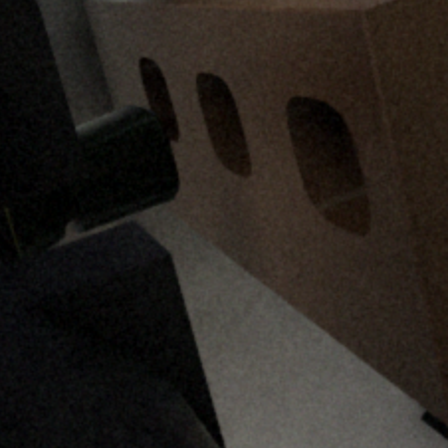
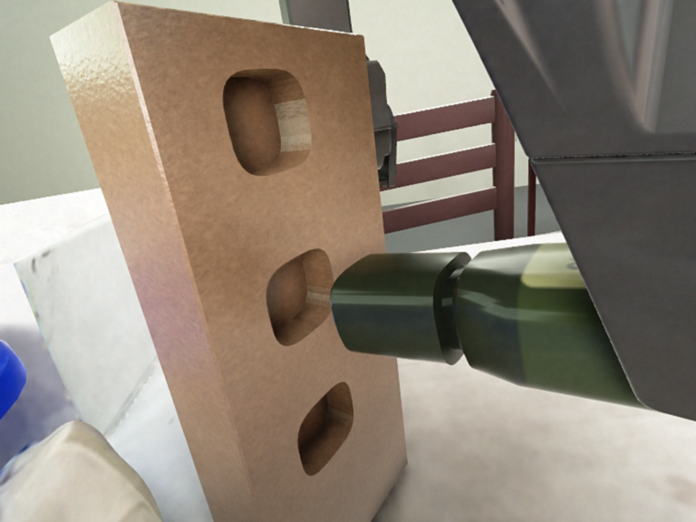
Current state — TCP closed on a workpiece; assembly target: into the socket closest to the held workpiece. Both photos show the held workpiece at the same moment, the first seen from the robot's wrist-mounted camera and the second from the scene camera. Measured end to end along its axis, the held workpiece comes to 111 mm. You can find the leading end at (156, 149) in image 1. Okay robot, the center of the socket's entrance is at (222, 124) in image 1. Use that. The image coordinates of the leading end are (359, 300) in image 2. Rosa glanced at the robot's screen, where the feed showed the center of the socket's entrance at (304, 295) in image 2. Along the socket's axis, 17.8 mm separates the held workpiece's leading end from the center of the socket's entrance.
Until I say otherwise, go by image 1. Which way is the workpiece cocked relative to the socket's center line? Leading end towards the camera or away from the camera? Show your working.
If it were straight, the workpiece would be seen about 75° from end-on
It's seen about 68° from end-on
Its back end leans 75 - 68 = 7° towards the camera, so its leading end points away from the camera
=> Away

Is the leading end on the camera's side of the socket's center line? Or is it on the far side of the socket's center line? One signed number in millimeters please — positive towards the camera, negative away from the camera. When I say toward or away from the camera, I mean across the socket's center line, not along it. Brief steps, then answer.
Image 1: leading end at (156, 149), socket at (222, 124)
Image 2: leading end at (359, 300), socket at (304, 295)
Let g be the gap along the axis, d the offset away from image 1's camera, and s the offset downward in image 1
s ≈ 0.4 mm
In image 1 it looks 16.1 mm out along the axis: 0.94 g + 0.35 d = 16.1
In image 2 it looks -1.5 mm across the axis (down is positive): 0.65 d - 0.76 s = -1.5
Solving: g = 17.8 mm, d = -1.8 mm
=> 1.8

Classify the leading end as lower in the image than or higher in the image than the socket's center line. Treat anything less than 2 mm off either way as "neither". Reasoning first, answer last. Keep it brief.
Leading end at (156, 149), socket at (222, 124)
Gap along the axis ≈ 17.8 mm
Pushed straight in, it lands at (225, 125)
Its miss has a component of 1.8 px down in the image
Scale that way ≈ 4.26 px/mm
Offset = 1.8 / 4.26 = 0.4 mm
=> neither

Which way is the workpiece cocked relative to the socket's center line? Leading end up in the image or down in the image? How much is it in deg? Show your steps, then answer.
Leading end at (156, 149)
30 mm back along its center line: (38, 195)
If it were straight, that would be at (34, 193)
The difference has a component of 2.6 px down in the image
At about 4.5 px/mm, that's 2.6 / 4.5 = 0.6 mm
Its back end leans asin(0.6 / 30) = 1° that way, so its leading end points up in the image
=> Up, 1°
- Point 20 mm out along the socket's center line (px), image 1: (145, 151)
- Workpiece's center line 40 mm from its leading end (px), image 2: (542, 311)
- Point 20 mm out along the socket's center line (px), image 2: (368, 308)
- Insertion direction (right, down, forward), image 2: [-0.81, -0.10, 0.57]
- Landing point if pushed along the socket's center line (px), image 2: (302, 290)
